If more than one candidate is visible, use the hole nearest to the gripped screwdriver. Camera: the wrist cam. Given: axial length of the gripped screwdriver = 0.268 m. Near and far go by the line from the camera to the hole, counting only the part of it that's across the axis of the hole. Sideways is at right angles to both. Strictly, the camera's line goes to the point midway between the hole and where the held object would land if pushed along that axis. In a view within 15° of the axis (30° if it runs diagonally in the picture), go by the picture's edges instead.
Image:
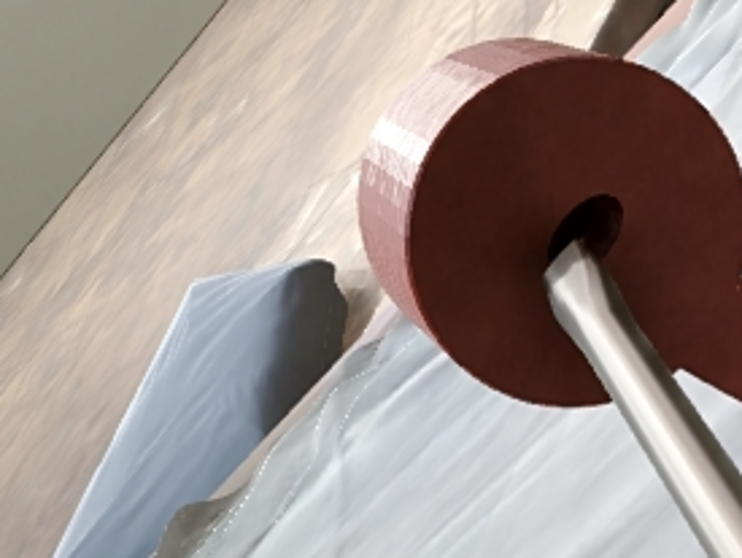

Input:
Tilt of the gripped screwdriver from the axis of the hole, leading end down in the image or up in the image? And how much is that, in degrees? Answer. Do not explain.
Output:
up, 10°
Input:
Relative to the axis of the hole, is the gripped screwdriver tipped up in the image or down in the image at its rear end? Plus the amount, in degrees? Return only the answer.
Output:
down, 10°
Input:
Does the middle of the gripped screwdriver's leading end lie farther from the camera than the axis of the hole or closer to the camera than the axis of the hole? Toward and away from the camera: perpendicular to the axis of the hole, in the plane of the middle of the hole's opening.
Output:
closer
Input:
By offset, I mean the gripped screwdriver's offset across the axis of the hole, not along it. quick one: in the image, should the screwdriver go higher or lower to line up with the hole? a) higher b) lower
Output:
a
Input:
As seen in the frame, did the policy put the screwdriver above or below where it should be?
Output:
Below
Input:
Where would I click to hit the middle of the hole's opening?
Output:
(585,236)
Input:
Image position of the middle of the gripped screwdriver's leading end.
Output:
(559,260)
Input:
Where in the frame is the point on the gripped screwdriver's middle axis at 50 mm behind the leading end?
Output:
(651,401)
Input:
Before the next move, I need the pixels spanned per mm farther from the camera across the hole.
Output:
6.8
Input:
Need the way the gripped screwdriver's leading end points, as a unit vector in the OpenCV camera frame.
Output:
[-0.35, -0.36, 0.86]
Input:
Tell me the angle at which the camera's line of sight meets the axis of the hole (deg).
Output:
20°
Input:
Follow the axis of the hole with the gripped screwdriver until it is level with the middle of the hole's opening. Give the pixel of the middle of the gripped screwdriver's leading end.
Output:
(556,257)
